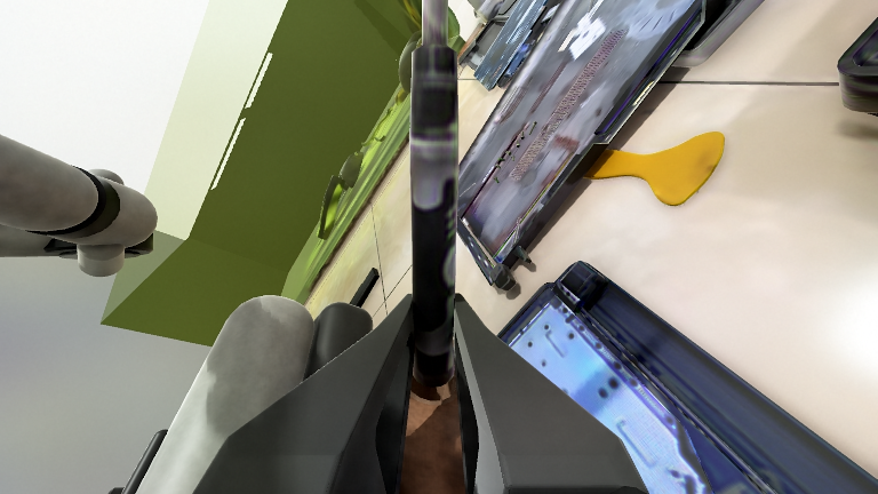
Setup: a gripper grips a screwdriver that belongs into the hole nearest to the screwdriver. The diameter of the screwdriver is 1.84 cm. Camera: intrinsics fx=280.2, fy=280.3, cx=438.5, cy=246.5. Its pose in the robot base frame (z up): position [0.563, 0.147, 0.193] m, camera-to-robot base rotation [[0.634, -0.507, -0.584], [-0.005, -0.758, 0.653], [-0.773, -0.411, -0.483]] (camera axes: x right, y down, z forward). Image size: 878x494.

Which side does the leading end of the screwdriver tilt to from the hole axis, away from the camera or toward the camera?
Away
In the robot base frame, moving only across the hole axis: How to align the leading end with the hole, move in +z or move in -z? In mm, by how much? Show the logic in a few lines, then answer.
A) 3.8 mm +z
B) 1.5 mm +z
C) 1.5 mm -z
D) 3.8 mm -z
Move right ≈ -0.2 mm, along [0.56, -0.20, -0.80]
Move away from the camera ≈ 3.8 mm, along [-0.35, 0.82, -0.45]
z: -0.2 × -0.8 + 3.8 × -0.45 = -1.5 mm
Answer: C
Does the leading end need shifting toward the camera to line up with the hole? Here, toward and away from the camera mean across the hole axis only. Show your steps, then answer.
Leading end at [433, 371], hole at [431, 380]
Gap along the axis ≈ 8.2 mm
Pushed straight in, it lands at [430, 386]
Its miss has a component of 6.1 px toward the camera
Scale that way ≈ 1.63 px/mm
Offset = 6.1 / 1.63 = 3.7 mm
Answer: No
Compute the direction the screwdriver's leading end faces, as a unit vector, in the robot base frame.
[-0.71, -0.41, -0.57]
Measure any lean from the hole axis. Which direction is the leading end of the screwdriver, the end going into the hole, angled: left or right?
right
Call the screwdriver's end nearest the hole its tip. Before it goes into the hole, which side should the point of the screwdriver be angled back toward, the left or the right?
It should be angled back toward the left.
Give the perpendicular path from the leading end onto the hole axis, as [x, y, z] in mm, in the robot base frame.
[-1.4, 3.1, -1.5]
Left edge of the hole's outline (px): [406, 374]
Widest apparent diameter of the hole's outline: 51 px
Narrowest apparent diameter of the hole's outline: 37 px
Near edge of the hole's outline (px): [427, 400]
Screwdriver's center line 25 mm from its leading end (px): [433, 327]
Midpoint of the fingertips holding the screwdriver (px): [434, 305]
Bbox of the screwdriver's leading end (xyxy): [413, 355, 453, 389]
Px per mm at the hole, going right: 2.2
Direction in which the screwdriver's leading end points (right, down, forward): [-0.01, 0.91, 0.42]
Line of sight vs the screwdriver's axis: 41 degrees
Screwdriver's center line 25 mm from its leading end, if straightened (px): [443, 322]
